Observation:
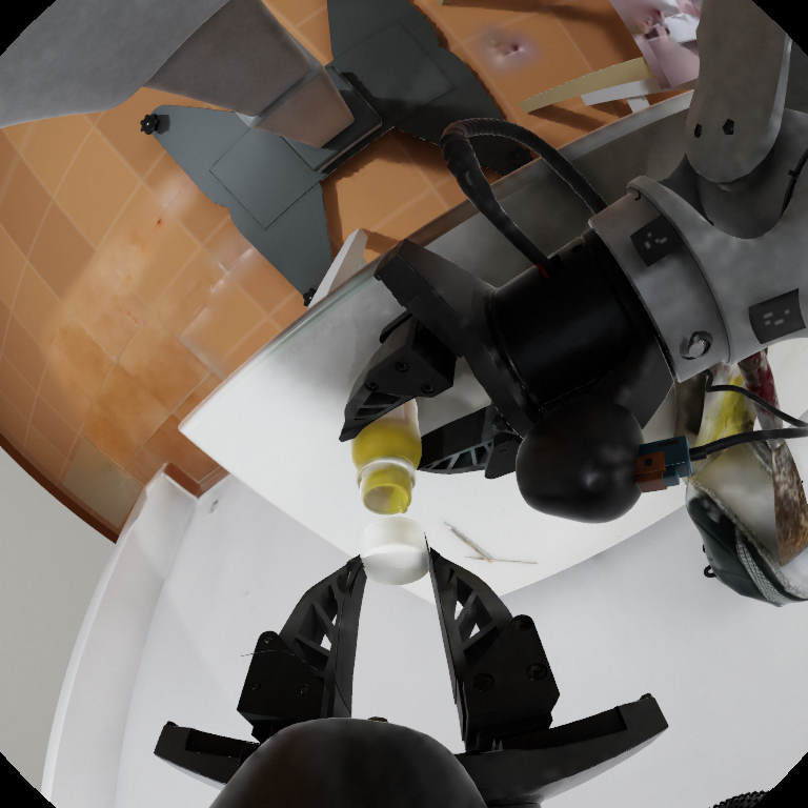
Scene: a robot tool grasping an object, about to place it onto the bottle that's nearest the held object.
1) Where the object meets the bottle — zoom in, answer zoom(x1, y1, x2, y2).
zoom(310, 460, 470, 620)
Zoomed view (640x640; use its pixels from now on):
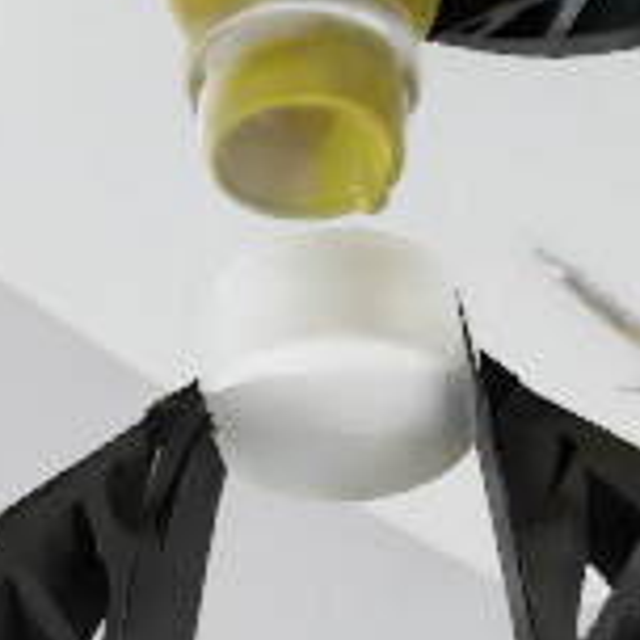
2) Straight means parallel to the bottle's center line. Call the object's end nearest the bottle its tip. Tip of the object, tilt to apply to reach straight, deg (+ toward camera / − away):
7°
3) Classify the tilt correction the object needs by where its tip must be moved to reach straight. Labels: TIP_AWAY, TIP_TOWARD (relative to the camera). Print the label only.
TIP_TOWARD
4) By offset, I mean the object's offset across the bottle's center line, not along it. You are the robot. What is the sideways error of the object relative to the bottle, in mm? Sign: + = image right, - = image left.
+2.9 mm
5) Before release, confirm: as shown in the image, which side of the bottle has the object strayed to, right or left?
Right
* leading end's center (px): [338, 318]
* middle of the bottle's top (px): [310, 168]
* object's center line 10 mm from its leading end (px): [340, 384]
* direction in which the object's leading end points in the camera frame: [-0.04, -0.48, 0.88]
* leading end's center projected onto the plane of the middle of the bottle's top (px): [333, 168]
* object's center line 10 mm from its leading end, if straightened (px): [340, 390]
